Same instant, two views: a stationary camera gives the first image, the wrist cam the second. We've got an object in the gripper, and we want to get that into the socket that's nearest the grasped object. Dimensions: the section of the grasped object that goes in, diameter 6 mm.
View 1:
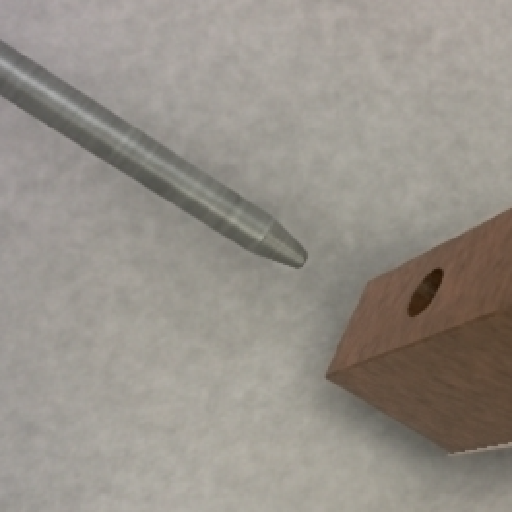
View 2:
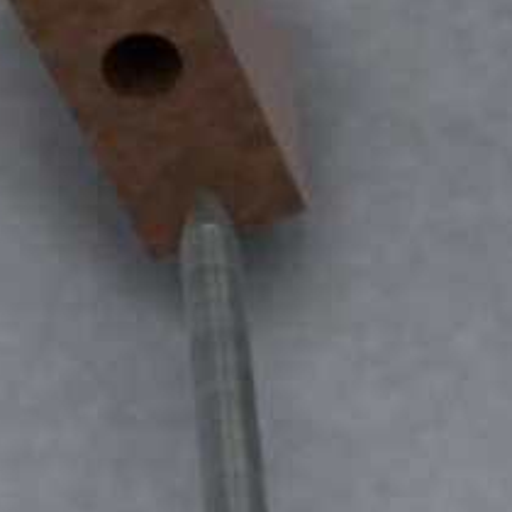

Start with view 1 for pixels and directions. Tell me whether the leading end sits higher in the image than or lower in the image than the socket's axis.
Lower

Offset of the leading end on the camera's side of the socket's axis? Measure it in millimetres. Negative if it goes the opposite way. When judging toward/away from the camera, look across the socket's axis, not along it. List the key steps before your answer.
View 1: leading end at (303,261), socket at (425,292)
View 2: leading end at (205,199), socket at (142,66)
Let g be the gap along the axis, d the offset away from view 1's camera, and s the offset downward in view 1
s ≈ 5.8 mm
In view 1 it looks 16.9 mm out along the axis: 0.94 g + 0.34 d - 0.01 s = 16.9
In view 2 it looks 13.4 mm out along the axis: 0.63 g + 0.77 d + 0.11 s = 13.4
Solving: g = 17.1 mm, d = 2.6 mm
Final answer: -2.6

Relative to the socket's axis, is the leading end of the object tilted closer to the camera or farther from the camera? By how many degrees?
0 deg
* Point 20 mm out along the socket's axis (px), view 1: (312,217)
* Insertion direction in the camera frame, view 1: [0.78, 0.51, 0.36]
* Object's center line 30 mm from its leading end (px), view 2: (226,415)
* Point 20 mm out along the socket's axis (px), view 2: (152,197)
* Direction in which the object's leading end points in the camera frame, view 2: [-0.06, -0.83, 0.55]
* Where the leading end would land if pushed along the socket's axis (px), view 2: (194,87)
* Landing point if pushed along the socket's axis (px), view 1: (399,322)
